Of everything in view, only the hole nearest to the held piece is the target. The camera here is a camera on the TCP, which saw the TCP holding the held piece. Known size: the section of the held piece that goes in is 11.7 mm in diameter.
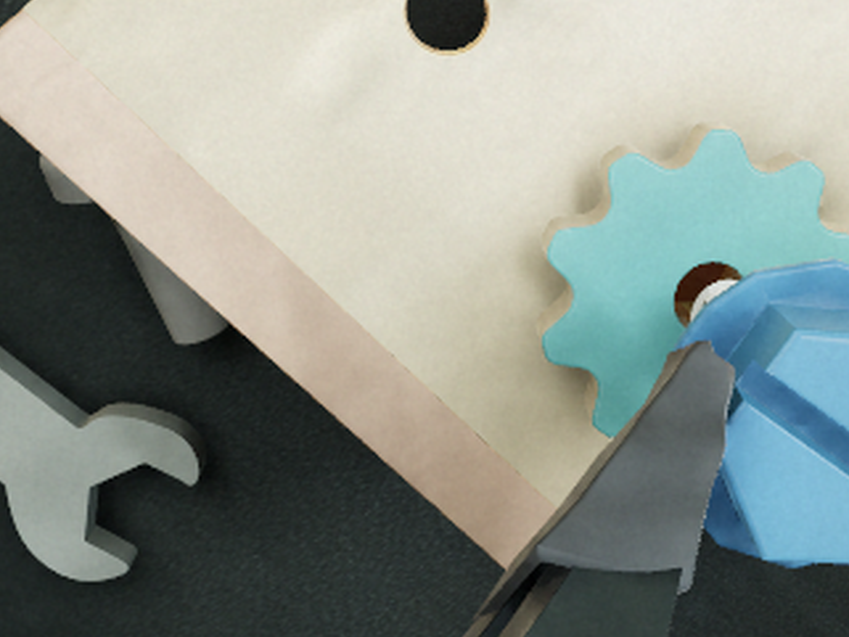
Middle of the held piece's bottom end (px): [725, 312]
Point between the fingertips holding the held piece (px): [826, 413]
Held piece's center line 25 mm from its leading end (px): [764, 356]
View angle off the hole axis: 21°
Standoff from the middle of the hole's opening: 3.3 mm
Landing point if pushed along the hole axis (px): [719, 306]

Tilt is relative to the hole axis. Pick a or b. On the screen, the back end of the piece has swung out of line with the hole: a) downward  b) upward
b

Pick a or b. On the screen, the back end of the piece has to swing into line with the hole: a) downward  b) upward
a

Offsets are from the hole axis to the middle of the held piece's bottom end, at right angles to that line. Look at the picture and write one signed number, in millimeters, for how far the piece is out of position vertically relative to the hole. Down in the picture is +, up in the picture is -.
+1.1 mm

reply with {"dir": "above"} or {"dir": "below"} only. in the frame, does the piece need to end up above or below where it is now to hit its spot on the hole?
{"dir": "above"}

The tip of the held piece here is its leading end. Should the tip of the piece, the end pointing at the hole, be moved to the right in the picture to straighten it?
No
